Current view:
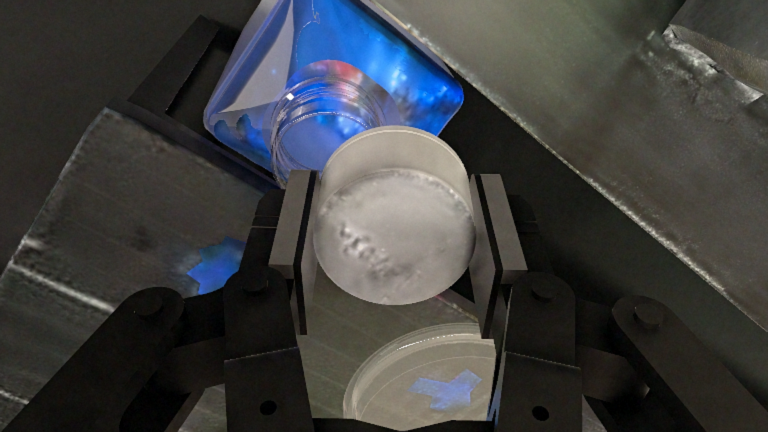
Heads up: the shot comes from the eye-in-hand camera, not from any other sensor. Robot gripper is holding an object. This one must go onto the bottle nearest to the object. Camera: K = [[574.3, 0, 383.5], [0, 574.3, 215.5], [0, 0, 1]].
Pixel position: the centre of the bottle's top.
[328, 164]
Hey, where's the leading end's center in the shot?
[394, 195]
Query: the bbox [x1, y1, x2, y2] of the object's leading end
[319, 125, 469, 256]
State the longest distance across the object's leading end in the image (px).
150 px
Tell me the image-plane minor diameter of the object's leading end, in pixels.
131 px
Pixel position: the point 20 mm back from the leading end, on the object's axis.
[394, 235]
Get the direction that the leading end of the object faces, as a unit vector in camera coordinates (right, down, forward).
[0.01, -0.52, 0.86]
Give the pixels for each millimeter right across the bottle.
3.4
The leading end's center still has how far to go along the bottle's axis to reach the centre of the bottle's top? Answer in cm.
1.8 cm
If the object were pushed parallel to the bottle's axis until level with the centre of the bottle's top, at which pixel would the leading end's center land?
[387, 166]
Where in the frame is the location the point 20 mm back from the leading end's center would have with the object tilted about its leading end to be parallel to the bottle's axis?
[403, 234]
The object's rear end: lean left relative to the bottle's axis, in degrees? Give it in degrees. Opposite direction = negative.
6
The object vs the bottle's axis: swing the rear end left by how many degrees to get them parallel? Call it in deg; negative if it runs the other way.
-6
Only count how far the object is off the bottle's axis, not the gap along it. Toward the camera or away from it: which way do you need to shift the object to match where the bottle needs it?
Toward
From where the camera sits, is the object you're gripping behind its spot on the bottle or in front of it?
Behind
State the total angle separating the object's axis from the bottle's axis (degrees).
6°
